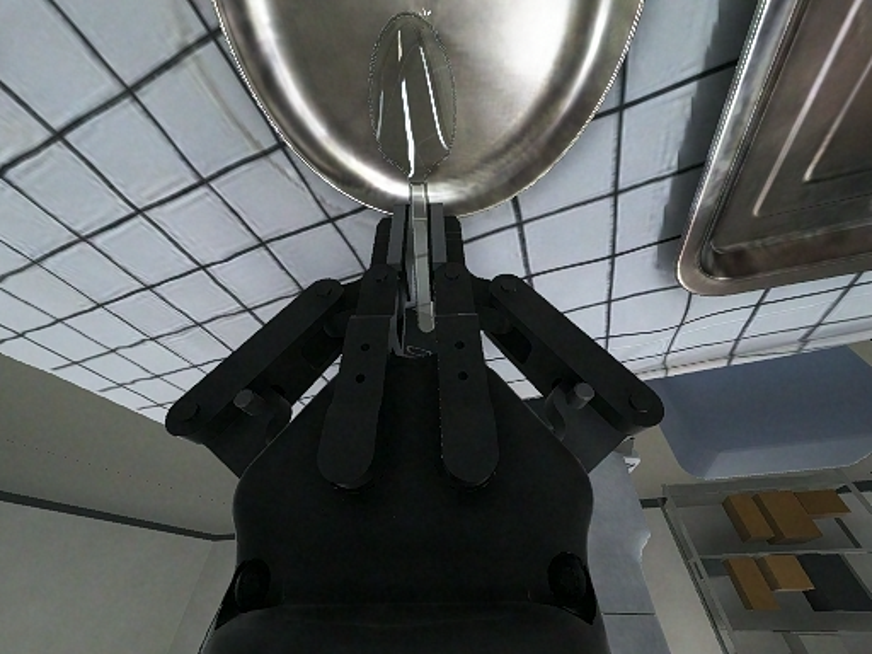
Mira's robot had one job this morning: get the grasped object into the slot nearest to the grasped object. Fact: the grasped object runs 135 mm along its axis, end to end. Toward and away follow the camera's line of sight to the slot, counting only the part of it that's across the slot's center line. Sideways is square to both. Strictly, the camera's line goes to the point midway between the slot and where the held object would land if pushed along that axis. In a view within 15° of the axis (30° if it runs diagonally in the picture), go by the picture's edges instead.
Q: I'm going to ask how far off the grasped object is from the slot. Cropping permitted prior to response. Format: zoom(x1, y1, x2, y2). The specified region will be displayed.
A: zoom(340, 220, 520, 400)
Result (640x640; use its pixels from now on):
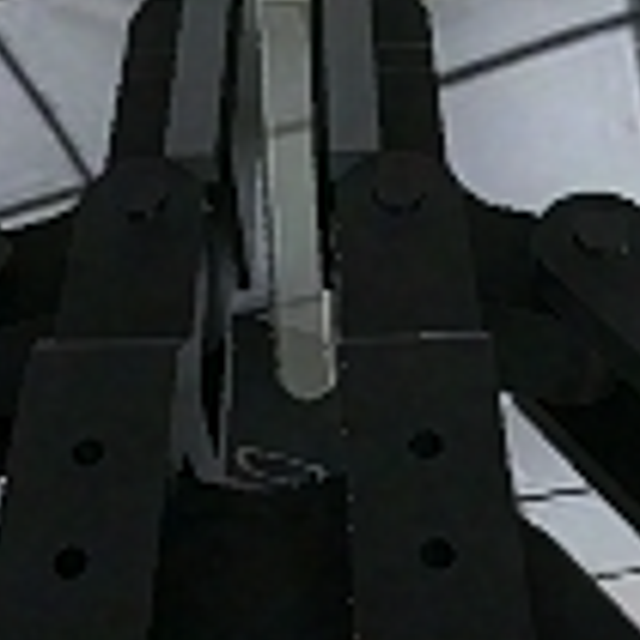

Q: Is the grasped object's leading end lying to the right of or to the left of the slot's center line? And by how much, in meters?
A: Left, 0.0016 m

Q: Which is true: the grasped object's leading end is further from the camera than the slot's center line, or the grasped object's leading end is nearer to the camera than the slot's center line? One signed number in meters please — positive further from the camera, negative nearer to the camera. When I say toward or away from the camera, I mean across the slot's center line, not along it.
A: 0.0036

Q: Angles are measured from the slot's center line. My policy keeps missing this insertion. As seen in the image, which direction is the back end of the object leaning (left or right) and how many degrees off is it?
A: Left, 23 degrees

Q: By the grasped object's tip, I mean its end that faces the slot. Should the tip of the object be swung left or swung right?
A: It should be swung left.

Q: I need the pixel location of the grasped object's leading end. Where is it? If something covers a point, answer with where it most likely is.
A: (310, 399)

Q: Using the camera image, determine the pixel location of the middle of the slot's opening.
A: (281, 468)

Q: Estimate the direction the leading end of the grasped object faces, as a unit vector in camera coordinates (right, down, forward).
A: [0.03, 0.74, 0.67]

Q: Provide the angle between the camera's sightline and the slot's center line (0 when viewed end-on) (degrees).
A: 41°

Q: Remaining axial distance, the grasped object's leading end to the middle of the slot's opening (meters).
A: 0.0149 m
